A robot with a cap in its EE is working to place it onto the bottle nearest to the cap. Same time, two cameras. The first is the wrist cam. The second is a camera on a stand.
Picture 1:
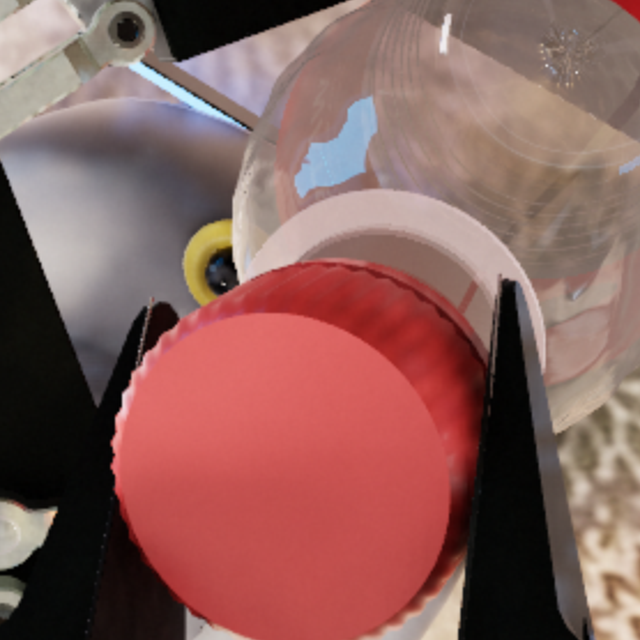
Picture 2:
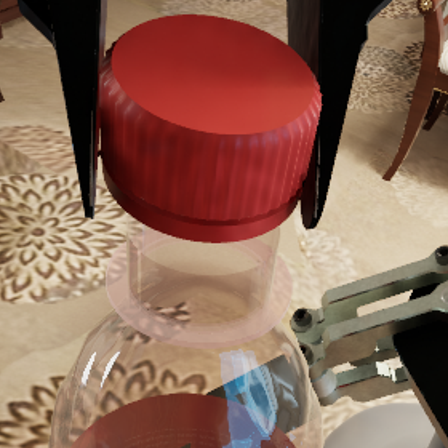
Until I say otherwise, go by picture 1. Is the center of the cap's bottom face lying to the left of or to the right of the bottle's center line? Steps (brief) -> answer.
Leading end at (340, 427), bottle at (383, 348)
Gap along the axis ≈ 20.9 mm
Pushed straight on, it lands at (391, 347)
Its miss has a component of 7.5 px to the right
Scale that way ≈ 9.66 px/mm
Offset = 7.5 / 9.66 = 0.8 mm
Answer: right
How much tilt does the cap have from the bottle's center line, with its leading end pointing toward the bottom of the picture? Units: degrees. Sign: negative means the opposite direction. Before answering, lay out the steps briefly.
Leading end at (340, 427)
10 mm back along its center line: (307, 457)
If it were straight, that would be at (310, 473)
The difference has a component of 15.2 px toward the top of the picture
At about 10.89 px/mm, that's 15.2 / 10.89 = 1.4 mm
Its back end leans asin(1.4 / 10) = 8° that way, so its leading end points toward the bottom of the picture
Answer: +8
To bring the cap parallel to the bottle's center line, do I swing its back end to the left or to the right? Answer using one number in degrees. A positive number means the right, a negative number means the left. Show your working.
Leading end at (340, 427)
10 mm back along its center line: (307, 457)
If it were straight, that would be at (310, 473)
The difference has a component of 3.7 px to the left
At about 11.68 px/mm, that's 3.7 / 11.68 = 0.3 mm
Its back end leans asin(0.3 / 10) = 2° that way, so its leading end points to the right
Answer: +2
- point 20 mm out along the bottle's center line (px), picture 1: (334, 424)
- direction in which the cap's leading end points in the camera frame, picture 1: [0.31, -0.23, 0.92]
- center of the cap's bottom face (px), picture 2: (204, 171)
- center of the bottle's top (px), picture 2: (201, 276)
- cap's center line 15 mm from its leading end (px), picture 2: (213, 86)
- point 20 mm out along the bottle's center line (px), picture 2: (209, 176)
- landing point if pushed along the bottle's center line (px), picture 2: (196, 276)
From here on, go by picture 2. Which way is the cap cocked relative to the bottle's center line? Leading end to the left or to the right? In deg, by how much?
left, 1 deg
